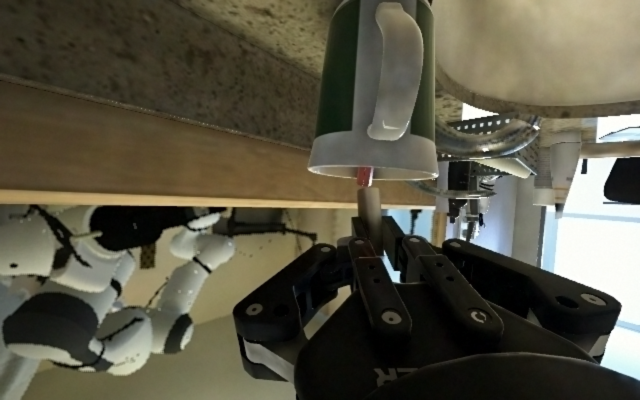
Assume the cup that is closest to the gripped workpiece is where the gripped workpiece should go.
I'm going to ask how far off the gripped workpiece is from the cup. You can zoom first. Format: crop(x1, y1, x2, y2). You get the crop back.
crop(230, 70, 490, 330)
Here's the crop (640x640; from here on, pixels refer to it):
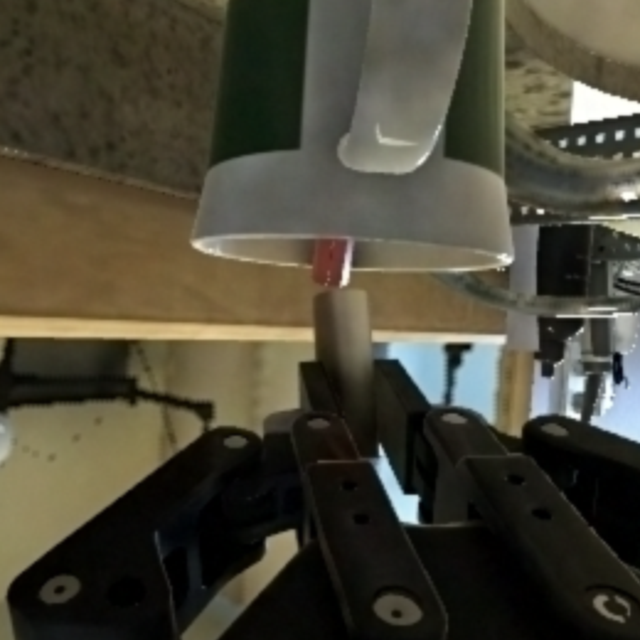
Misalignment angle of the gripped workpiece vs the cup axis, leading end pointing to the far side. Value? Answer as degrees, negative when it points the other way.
10
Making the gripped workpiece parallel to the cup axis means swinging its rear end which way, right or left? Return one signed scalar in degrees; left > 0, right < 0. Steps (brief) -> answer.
Leading end at [339, 294]
30 mm back along its center line: [347, 393]
If it were straight, that would be at [332, 392]
The difference has a component of 14.1 px right
At about 3.43 px/mm, that's 14.1 / 3.43 = 4.1 mm
Its rear end leans asin(4.1 / 30) = 8° that way, so its leading end points left
Final answer: 8
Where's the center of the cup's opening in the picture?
[343, 256]
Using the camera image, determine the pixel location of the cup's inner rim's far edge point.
[342, 267]
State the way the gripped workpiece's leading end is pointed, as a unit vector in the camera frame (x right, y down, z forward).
[-0.04, -0.98, 0.17]
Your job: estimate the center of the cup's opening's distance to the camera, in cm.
18.2 cm
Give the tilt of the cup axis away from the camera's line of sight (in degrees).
84°
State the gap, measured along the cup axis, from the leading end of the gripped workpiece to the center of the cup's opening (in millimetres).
11.4 mm
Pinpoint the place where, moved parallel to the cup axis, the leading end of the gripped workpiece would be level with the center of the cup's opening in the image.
[342, 256]
